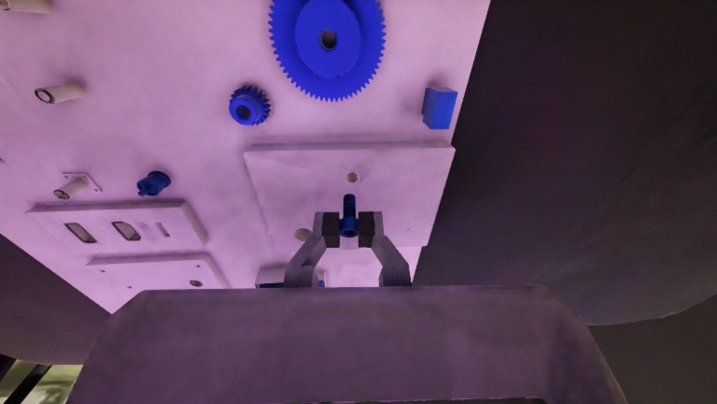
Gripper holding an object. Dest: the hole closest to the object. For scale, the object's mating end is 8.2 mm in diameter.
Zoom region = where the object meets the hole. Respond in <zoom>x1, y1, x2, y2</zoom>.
<zoom>290, 140, 390, 240</zoom>
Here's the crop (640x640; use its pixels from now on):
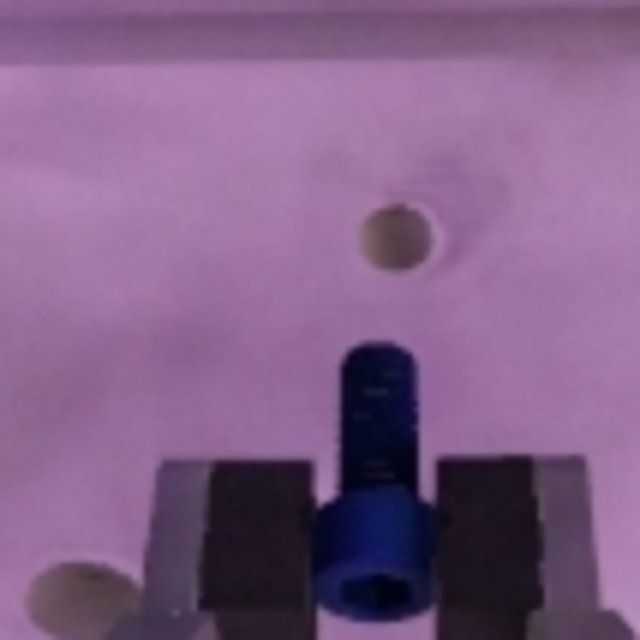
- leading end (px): (378, 362)
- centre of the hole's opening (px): (396, 239)
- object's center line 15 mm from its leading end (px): (376, 480)
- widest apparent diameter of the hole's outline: 76 px
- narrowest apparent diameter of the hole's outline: 64 px
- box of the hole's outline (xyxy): [358, 206, 433, 271]
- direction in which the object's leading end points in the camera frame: [-0.01, -0.79, 0.61]
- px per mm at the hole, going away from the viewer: 7.3
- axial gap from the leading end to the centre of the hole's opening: 24 mm
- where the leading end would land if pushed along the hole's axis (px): (370, 247)
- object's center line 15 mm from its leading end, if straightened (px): (384, 453)

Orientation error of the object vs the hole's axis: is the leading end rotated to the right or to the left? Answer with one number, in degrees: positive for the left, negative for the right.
-4

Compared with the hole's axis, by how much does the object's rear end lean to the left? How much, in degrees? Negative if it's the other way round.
4

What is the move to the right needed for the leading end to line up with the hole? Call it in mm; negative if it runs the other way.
3

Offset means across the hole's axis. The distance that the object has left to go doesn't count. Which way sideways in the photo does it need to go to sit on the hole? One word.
right

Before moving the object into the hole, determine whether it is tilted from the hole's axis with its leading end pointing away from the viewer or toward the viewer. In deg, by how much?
toward, 15 degrees

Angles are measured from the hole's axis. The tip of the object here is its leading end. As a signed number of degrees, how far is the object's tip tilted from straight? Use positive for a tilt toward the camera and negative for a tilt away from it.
+15°
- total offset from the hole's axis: 3 mm
